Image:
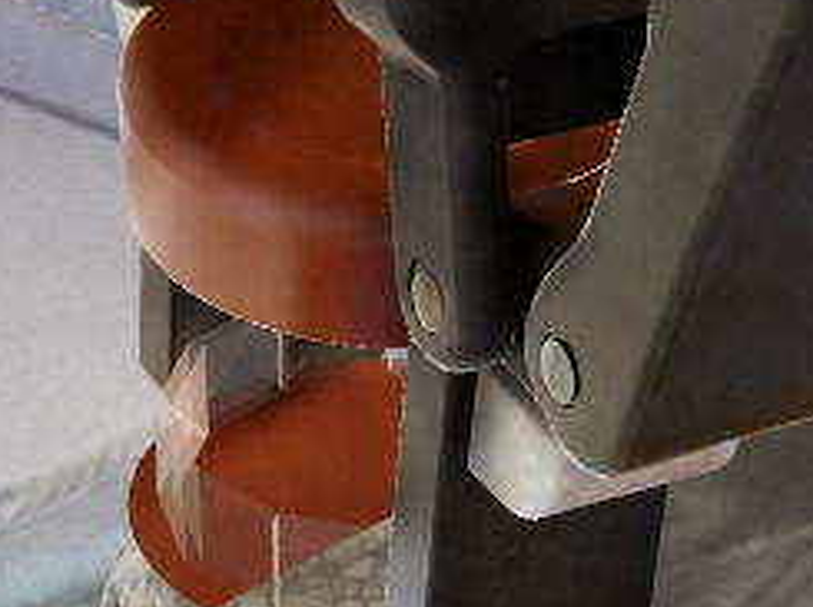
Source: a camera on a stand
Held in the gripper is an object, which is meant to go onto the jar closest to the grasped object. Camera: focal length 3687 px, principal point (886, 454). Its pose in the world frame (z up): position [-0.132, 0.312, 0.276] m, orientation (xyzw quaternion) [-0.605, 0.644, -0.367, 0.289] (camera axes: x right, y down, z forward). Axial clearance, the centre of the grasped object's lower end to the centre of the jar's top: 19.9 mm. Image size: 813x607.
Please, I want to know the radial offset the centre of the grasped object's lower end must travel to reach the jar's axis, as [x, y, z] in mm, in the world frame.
[-1.7, 1.3, 0.0]
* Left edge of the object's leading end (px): (125, 188)
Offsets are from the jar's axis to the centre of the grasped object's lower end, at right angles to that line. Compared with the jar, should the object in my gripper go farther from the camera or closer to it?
It should go closer to the camera.
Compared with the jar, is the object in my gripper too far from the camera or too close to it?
It's too far from the camera.
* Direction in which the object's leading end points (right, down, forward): [-0.07, 0.78, 0.62]
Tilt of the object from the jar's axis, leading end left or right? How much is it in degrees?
Right, 1°
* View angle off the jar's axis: 56°
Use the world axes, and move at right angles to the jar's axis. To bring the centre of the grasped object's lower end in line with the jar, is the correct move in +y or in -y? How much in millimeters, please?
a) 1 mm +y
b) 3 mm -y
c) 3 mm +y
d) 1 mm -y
a
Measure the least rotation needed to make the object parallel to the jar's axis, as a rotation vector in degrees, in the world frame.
[1, 4, 0]
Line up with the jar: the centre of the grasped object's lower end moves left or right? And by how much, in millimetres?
Left, 1 mm
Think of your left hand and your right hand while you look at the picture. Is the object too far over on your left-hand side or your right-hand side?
It's too far over on the right-hand side.
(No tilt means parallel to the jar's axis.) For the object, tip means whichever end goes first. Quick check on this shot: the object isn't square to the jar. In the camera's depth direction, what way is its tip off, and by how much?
Away from the camera, 4°
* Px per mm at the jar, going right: 12.1
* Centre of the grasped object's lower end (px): (407, 187)
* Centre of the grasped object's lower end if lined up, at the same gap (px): (390, 197)
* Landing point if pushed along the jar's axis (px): (407, 392)
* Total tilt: 4°
